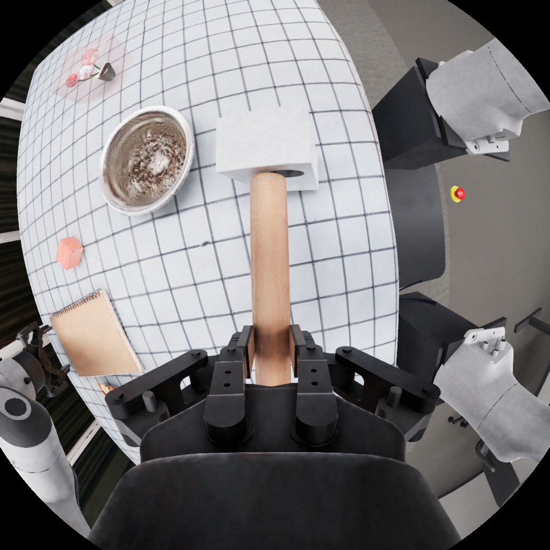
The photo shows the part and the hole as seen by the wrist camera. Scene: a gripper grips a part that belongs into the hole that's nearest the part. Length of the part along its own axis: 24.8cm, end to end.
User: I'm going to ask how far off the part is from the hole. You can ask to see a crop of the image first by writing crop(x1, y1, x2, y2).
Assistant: crop(190, 160, 370, 340)
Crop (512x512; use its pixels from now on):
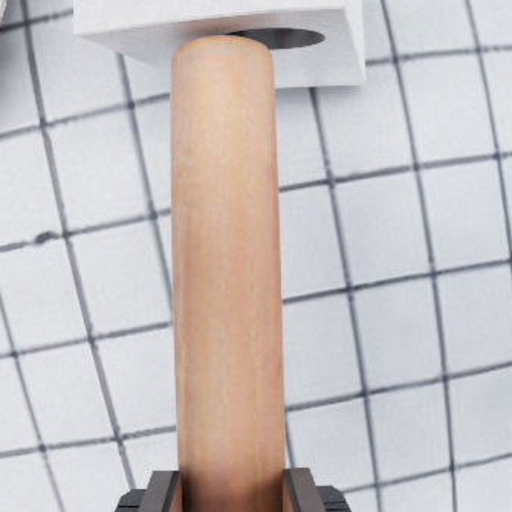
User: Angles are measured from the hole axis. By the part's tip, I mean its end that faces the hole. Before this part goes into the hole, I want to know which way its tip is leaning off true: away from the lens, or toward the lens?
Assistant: Away from the lens
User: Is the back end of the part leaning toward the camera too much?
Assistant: Yes
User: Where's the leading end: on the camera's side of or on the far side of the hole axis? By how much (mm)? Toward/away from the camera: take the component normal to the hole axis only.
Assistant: 2.3 mm to the camera's side
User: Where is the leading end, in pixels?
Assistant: (221, 50)
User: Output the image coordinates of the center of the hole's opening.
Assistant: (269, 39)
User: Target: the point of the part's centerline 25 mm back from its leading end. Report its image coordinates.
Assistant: (222, 138)
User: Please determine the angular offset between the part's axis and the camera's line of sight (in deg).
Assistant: 65.4
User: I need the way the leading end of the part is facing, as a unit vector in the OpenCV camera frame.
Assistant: [-0.03, -1.00, -0.01]
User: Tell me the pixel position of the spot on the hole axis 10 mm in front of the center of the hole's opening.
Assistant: (270, 75)
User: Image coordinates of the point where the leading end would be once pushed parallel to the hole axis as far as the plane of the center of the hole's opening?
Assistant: (220, 39)
